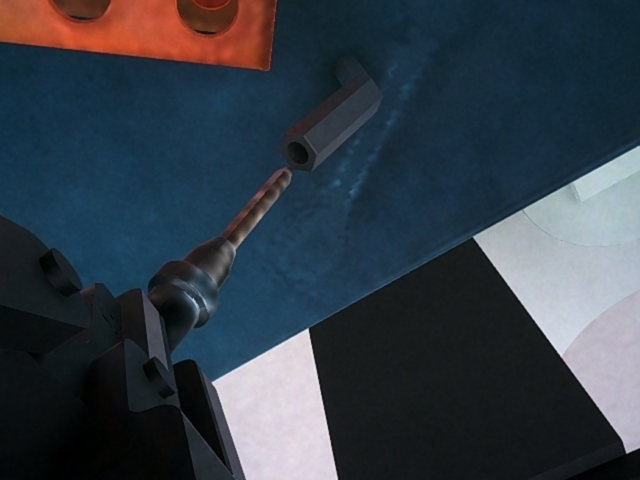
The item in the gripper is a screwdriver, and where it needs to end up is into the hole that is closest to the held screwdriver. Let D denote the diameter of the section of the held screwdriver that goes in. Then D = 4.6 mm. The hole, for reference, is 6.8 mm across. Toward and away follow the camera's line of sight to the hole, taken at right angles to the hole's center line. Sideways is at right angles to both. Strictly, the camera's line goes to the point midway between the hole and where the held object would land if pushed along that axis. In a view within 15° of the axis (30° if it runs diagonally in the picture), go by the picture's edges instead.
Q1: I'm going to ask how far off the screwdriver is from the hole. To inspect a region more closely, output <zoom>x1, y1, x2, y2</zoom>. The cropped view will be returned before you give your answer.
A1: <zoom>200, 80, 400, 280</zoom>
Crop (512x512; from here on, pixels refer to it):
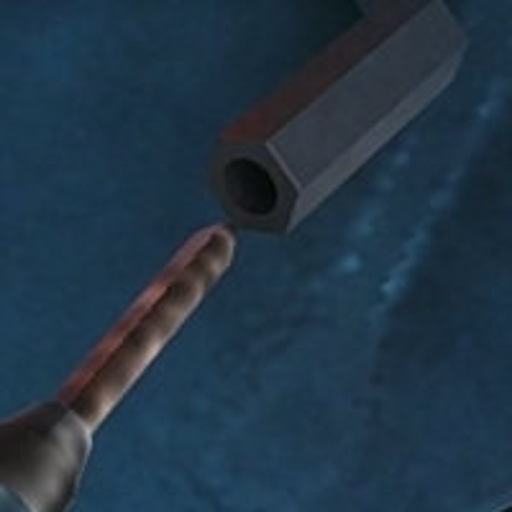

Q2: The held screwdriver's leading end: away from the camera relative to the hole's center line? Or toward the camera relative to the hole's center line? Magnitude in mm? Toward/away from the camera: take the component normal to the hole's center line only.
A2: 4.4 mm toward

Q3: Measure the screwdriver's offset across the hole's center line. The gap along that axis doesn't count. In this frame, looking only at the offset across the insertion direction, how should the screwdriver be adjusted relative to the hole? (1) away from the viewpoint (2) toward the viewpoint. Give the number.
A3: 1

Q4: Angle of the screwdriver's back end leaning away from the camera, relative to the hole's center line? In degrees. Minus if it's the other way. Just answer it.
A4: -7

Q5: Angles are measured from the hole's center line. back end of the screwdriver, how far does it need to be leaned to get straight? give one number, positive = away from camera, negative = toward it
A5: +7°

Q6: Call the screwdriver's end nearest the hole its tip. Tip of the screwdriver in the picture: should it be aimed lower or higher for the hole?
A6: lower

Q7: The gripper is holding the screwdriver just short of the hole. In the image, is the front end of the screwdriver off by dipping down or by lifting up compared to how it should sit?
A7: up
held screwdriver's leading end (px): (227, 230)
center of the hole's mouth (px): (250, 187)
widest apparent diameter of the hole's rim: 65 px
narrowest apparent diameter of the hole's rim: 45 px
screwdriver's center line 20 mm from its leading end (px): (134, 340)
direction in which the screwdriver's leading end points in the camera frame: [0.39, -0.57, 0.73]
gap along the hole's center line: 10.7 mm
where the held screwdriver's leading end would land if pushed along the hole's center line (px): (284, 180)
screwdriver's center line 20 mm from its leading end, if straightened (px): (107, 336)
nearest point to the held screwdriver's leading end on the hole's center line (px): (192, 236)
